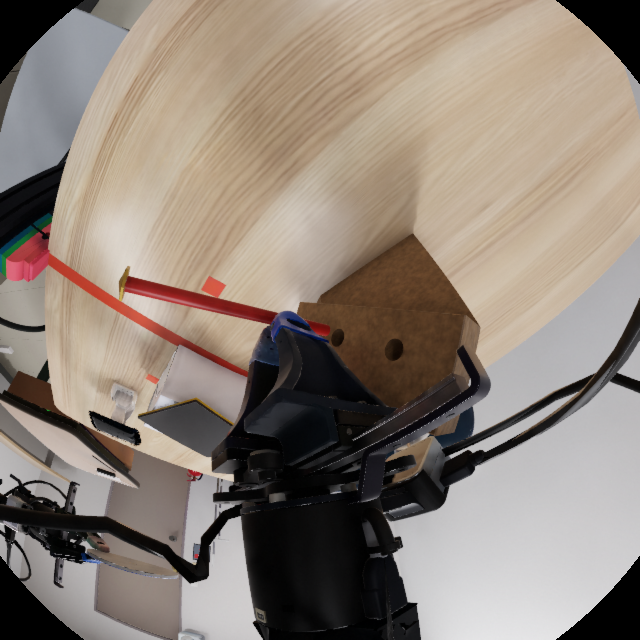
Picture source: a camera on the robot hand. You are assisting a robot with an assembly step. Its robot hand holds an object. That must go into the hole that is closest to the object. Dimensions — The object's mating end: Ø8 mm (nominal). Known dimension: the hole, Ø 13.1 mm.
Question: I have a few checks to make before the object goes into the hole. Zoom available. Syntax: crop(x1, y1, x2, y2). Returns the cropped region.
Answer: crop(290, 280, 390, 380)
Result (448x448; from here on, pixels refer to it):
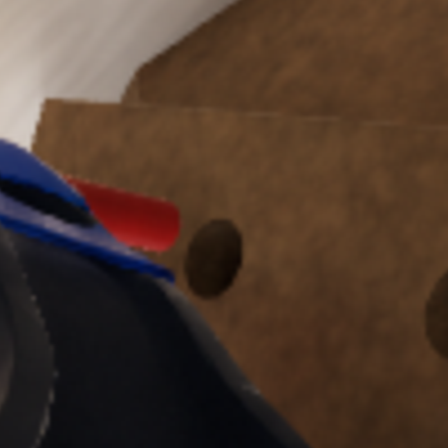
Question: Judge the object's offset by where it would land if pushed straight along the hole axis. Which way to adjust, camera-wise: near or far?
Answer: Near.
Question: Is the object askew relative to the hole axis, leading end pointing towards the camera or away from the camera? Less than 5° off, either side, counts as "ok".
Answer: ok
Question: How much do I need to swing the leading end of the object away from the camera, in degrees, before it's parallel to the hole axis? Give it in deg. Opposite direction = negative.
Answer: -1
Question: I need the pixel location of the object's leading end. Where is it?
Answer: (173, 228)
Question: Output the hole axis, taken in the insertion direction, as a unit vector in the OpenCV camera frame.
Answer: [0.75, 0.26, 0.60]
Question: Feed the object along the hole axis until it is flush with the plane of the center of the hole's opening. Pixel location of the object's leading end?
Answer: (209, 239)
